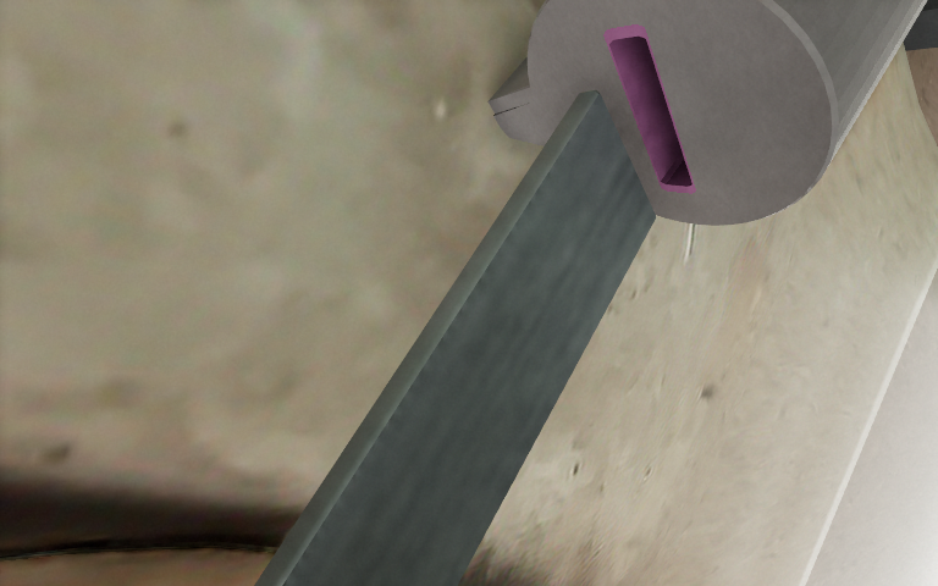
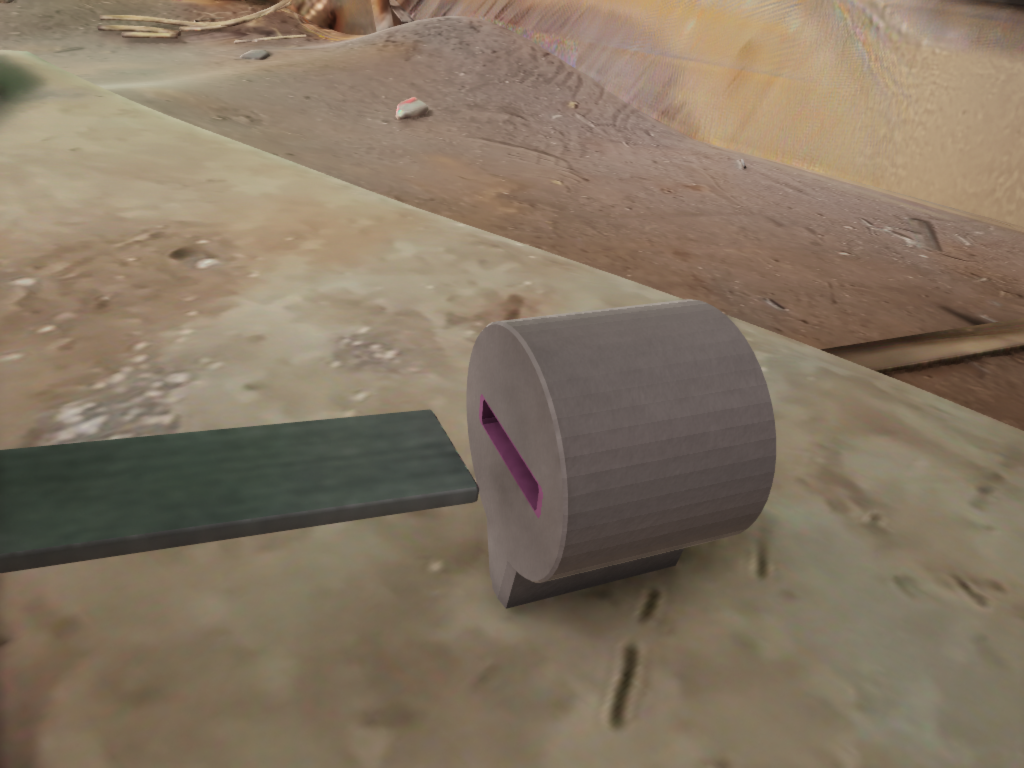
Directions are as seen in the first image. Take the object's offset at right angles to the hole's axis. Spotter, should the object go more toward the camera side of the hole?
No
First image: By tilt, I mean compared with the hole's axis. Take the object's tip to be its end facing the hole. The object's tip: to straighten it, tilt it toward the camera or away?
Toward, by 2°.
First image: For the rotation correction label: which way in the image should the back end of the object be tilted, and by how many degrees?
Left, 5°
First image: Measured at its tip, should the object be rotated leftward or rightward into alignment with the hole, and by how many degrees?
Rightward, 5°
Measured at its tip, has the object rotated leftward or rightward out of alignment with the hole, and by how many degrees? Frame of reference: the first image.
Leftward, 5°
